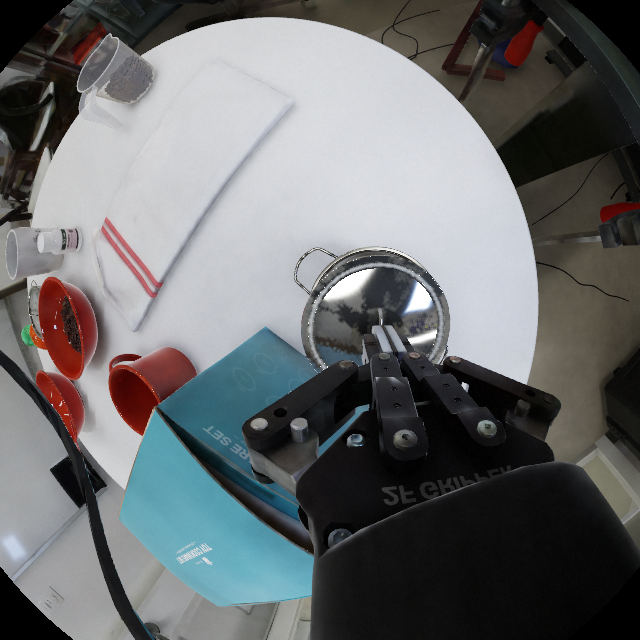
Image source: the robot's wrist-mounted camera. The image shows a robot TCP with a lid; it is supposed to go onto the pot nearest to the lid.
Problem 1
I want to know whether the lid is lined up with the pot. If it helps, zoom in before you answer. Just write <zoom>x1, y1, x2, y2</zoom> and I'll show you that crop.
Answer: <zoom>230, 170, 480, 420</zoom>
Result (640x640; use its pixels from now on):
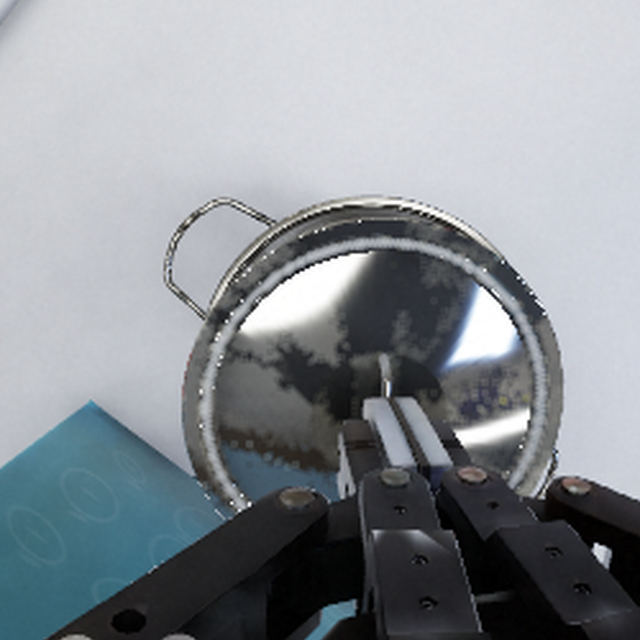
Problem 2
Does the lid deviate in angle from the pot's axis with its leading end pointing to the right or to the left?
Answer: Left
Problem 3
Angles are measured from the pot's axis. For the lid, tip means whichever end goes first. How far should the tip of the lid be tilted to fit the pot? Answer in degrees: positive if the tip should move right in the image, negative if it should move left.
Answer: +6°
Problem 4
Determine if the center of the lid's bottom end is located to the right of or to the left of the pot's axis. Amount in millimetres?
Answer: Right, 1.7 mm
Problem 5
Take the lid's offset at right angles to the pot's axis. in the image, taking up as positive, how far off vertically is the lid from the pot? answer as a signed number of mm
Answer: -6.6 mm
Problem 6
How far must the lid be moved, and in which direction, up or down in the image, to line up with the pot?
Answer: 6.6 mm up
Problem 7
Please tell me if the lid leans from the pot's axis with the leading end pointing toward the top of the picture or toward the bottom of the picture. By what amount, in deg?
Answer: Up, 5°
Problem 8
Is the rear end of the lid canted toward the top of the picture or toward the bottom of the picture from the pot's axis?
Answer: Down
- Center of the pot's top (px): (371, 374)
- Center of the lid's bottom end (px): (377, 411)
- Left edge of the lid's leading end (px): (207, 410)
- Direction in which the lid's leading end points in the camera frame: [0.06, -0.33, 0.94]
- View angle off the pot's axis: 13°
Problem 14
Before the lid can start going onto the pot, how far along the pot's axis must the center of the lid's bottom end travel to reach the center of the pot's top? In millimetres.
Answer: Can't tell exactly from nearly end-on: roughly 0 to 19 mm. A look from the side would settle it.
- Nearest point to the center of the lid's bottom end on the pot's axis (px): (372, 386)
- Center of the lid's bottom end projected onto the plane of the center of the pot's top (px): (376, 398)
